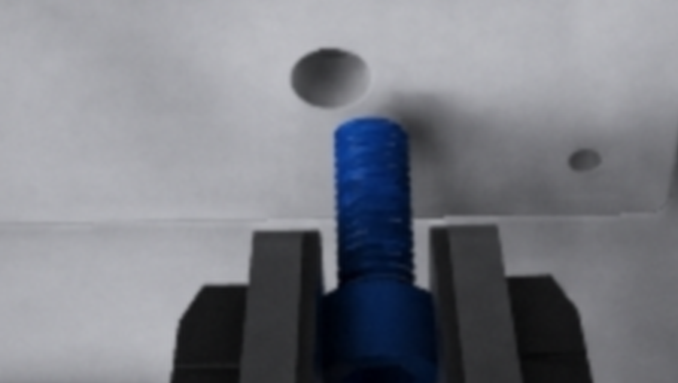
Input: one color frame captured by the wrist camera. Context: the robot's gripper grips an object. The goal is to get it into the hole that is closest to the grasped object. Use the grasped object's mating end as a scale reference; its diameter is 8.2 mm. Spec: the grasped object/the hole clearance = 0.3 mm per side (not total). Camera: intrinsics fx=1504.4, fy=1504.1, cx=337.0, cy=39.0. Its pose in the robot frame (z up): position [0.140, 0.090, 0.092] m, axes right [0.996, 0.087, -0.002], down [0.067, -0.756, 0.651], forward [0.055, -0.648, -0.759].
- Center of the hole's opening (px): [331, 80]
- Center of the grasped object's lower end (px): [371, 134]
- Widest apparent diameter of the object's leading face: 75 px
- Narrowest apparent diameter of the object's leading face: 37 px
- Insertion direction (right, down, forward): [0.00, -0.65, 0.76]
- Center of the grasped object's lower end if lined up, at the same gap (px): [331, 107]
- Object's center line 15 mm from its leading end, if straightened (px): [373, 235]
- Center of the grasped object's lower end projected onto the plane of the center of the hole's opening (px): [370, 107]
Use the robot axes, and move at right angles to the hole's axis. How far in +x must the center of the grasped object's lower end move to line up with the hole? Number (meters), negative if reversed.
-0.0047
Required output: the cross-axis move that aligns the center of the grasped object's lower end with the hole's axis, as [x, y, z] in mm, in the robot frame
[-4.7, 3.7, 0.0]
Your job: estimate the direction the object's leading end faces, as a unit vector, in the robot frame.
[-0.05, 0.28, -0.96]
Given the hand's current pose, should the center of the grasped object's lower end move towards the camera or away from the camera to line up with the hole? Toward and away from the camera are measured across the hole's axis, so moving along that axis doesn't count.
Towards
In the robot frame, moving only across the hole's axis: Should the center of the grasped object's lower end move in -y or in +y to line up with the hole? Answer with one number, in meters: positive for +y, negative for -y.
0.0037
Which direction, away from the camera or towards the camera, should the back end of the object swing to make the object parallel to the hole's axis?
Towards
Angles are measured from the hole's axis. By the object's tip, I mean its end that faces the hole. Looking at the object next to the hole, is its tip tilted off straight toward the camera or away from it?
Its tip is tilted off toward the camera.
